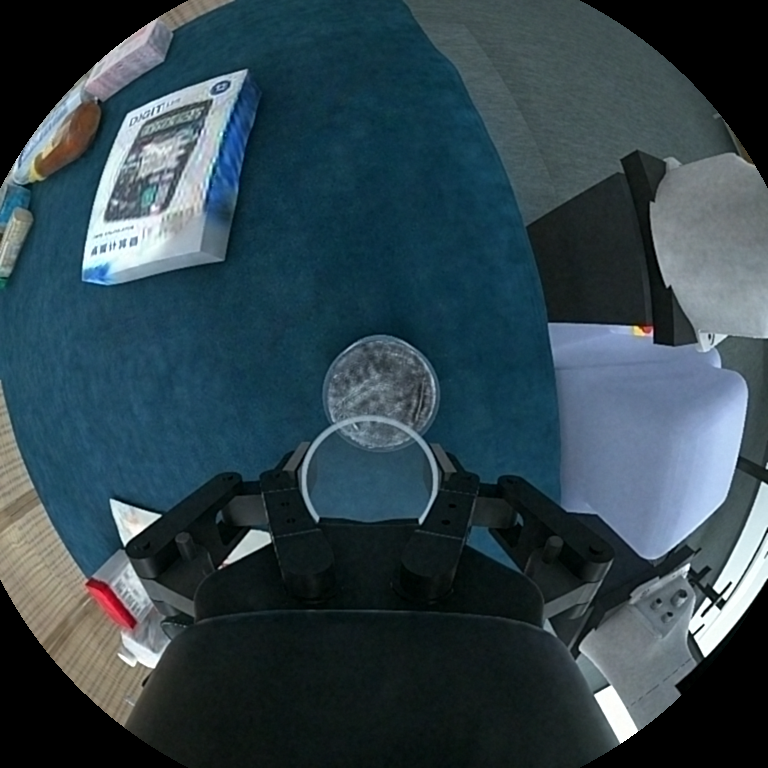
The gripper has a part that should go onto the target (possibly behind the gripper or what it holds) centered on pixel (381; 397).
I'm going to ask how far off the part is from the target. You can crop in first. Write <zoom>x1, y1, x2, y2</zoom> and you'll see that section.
<zoom>240, 280, 540, 580</zoom>
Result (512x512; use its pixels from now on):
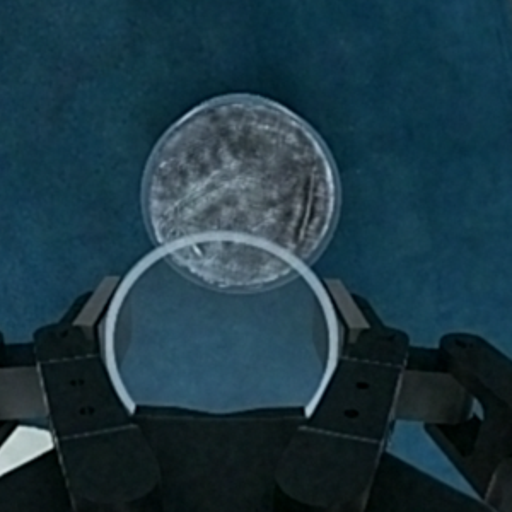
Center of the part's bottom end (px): (221, 341)
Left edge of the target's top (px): (139, 198)
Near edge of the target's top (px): (244, 97)
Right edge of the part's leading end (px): (333, 342)
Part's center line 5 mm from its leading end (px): (221, 346)
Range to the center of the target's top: 14.4 cm
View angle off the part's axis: 15 degrees
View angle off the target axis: 14 degrees
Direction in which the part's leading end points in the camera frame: [-0.04, 0.06, 1.00]
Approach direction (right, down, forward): [-0.02, -0.19, 0.98]
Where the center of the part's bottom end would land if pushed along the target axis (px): (223, 305)
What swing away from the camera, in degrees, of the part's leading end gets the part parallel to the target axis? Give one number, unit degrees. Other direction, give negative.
-15
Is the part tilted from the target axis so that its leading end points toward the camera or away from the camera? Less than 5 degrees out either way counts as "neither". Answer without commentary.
Away
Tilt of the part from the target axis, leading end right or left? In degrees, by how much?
1 degree left
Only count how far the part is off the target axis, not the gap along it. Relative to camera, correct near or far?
Near
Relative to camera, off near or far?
Far
